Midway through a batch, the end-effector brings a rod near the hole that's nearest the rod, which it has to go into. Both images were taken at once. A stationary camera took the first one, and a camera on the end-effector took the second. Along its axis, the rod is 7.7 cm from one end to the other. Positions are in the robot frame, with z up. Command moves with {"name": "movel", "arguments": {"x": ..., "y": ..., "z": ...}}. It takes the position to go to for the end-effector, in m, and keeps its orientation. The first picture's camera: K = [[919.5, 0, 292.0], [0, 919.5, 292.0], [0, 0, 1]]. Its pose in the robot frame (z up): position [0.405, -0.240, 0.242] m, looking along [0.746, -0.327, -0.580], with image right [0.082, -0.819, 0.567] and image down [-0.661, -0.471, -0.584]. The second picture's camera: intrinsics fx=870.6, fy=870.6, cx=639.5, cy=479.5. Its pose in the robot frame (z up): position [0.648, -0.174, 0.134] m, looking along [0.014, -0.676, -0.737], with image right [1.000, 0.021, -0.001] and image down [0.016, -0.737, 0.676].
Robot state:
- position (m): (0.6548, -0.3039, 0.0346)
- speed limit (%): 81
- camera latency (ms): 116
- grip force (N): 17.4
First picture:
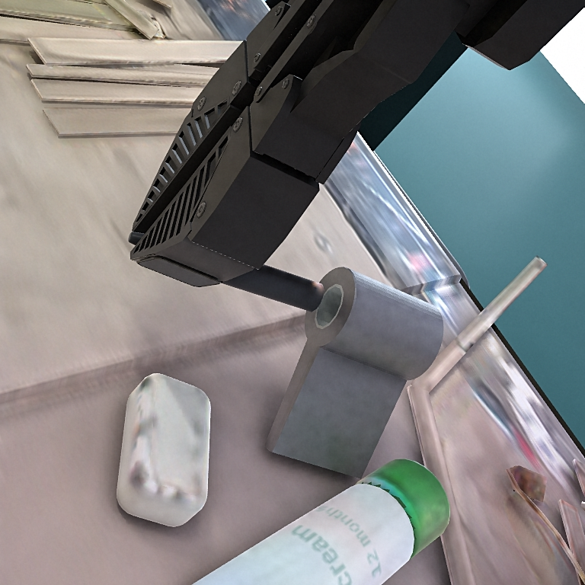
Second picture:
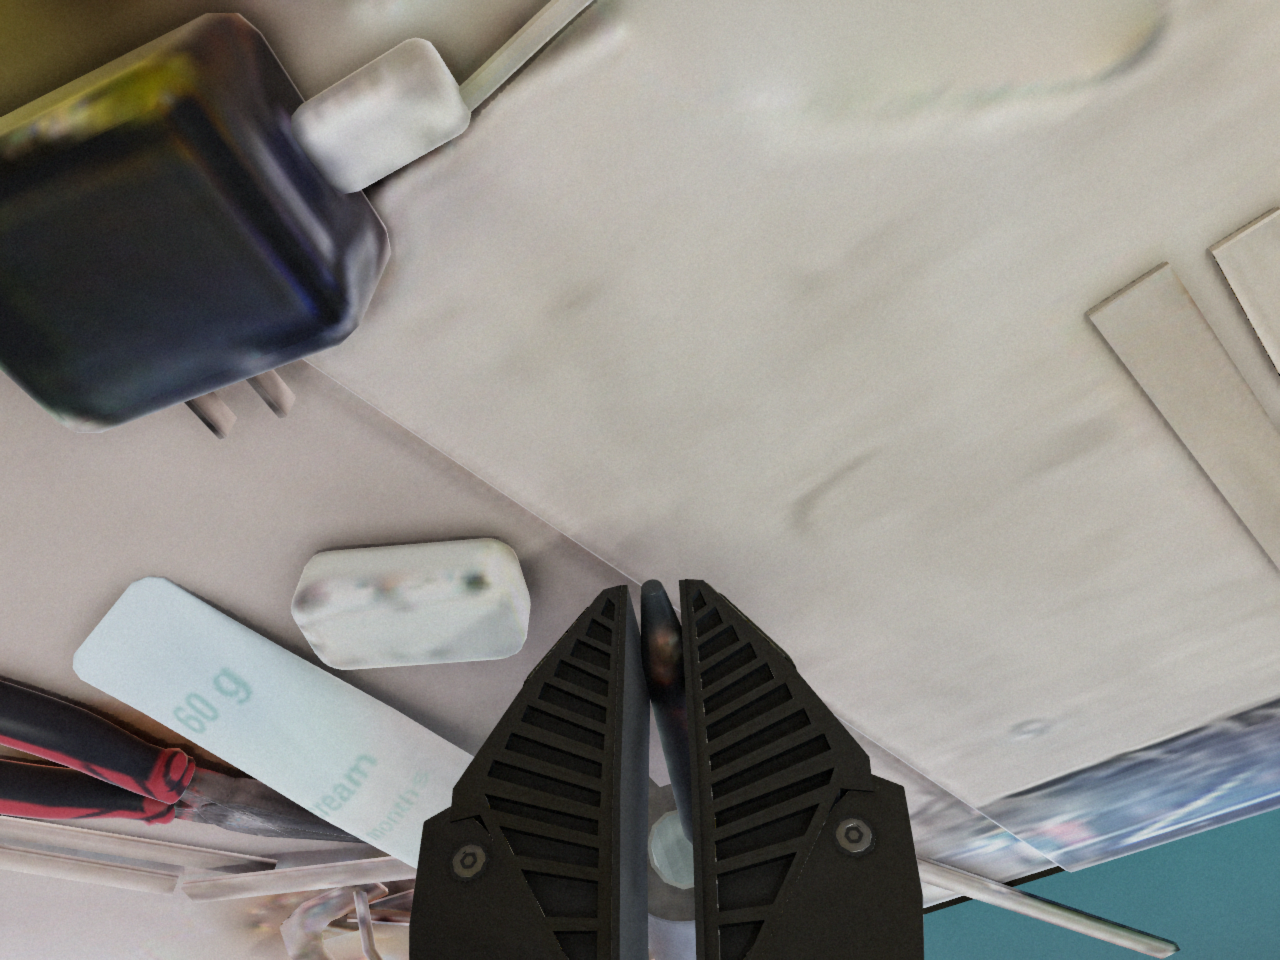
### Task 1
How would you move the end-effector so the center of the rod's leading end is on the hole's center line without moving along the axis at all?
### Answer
{"name": "movel", "arguments": {"x": 0.6497, "y": -0.3049, "z": 0.0375}}
